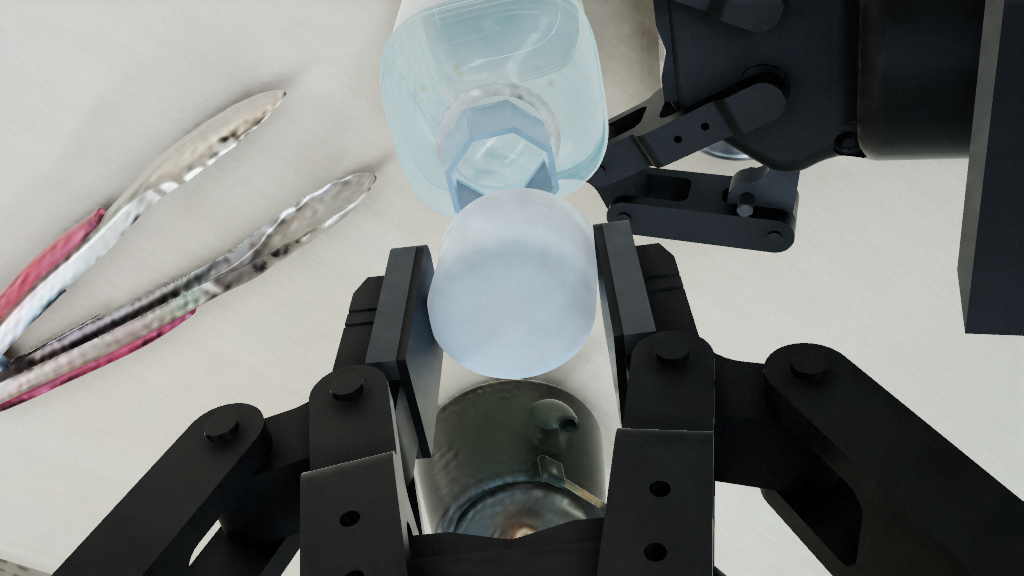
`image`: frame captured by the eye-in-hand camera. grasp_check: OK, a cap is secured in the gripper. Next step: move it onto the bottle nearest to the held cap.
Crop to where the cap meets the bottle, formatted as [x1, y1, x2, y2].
[310, 0, 650, 340]
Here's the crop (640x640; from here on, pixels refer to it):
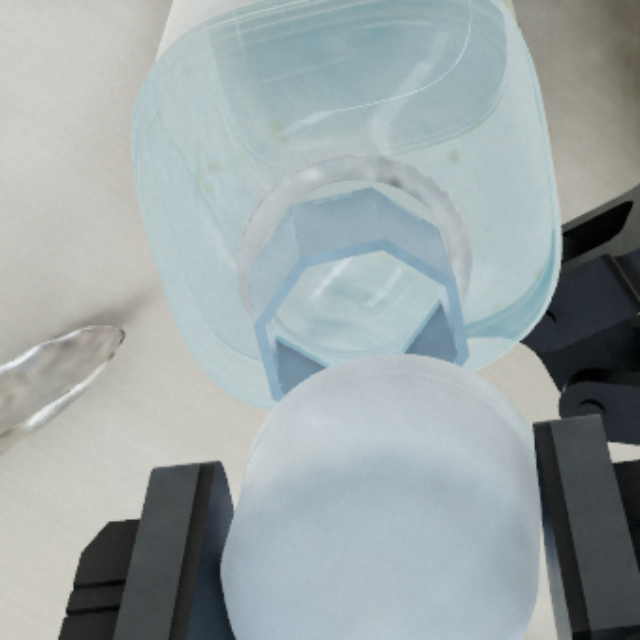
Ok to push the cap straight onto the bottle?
Not yet. Tilt the cap's back end 6° to the right and 2° further from the camera, pivoting on its leading end. Then push it straight on.
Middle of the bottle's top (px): (363, 340)
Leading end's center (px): (394, 486)
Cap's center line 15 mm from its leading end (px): (395, 562)
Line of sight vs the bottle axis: 27°
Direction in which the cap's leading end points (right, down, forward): [0.00, -0.54, 0.84]
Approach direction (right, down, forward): [-0.11, -0.55, 0.83]
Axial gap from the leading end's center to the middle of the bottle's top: 35 mm
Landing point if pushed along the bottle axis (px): (361, 342)
